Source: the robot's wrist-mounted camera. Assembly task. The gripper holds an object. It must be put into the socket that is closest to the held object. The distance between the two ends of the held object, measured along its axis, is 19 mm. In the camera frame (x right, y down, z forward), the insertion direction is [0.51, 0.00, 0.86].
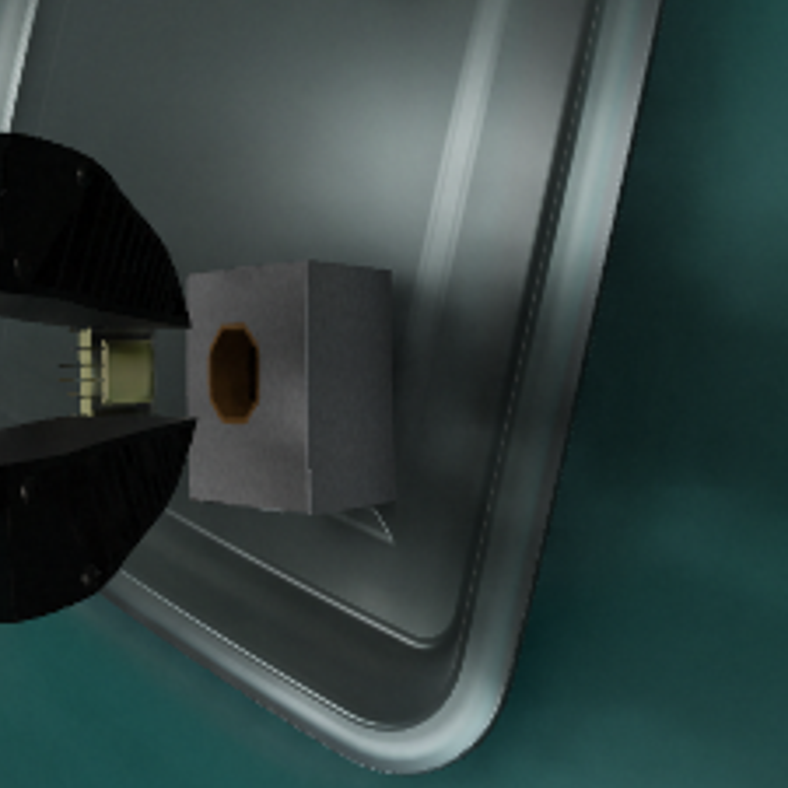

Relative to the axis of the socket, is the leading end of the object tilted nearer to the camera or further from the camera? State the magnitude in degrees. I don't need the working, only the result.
12.2° nearer

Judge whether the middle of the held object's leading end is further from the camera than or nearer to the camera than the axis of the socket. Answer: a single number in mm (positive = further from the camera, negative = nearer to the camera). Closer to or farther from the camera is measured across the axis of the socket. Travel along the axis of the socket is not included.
1.6
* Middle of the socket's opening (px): (233, 373)
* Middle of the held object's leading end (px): (150, 371)
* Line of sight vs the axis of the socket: 48.3°
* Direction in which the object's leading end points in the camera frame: [0.68, -0.01, 0.73]
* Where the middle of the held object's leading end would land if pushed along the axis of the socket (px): (228, 371)
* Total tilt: 12.2°
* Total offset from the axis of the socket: 1.7 mm
